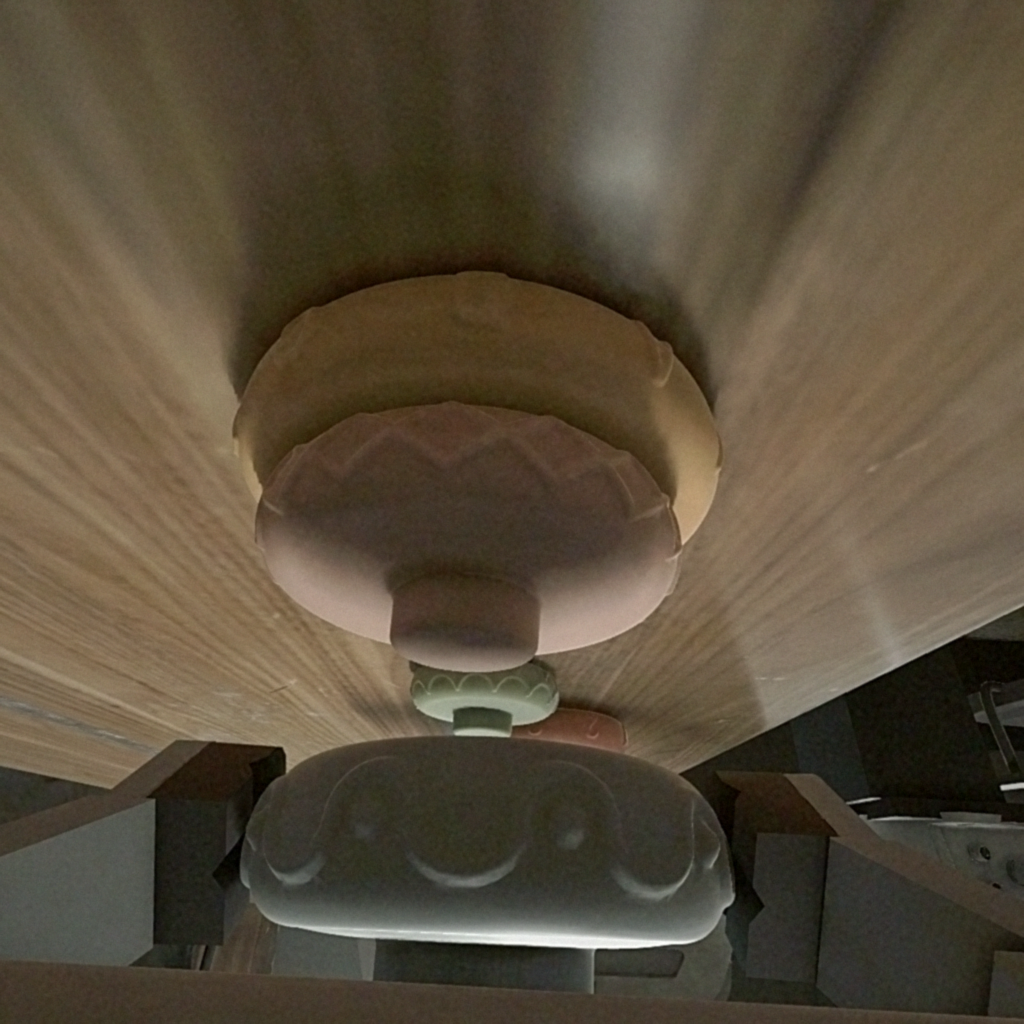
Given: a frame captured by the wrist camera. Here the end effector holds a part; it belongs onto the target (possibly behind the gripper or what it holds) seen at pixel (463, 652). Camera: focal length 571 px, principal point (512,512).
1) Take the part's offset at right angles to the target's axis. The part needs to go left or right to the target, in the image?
Left

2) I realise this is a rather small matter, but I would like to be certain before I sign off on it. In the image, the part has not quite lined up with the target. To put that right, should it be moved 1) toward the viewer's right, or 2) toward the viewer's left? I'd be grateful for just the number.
2

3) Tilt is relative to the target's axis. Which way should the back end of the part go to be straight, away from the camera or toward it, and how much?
Away from the camera, 5 degrees.

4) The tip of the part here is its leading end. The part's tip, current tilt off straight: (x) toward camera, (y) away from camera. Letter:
y

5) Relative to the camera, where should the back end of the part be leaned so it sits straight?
Away from the camera

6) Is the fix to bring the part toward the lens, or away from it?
Away from the lens, 7 mm.

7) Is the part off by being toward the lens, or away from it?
Toward the lens, 7 mm.
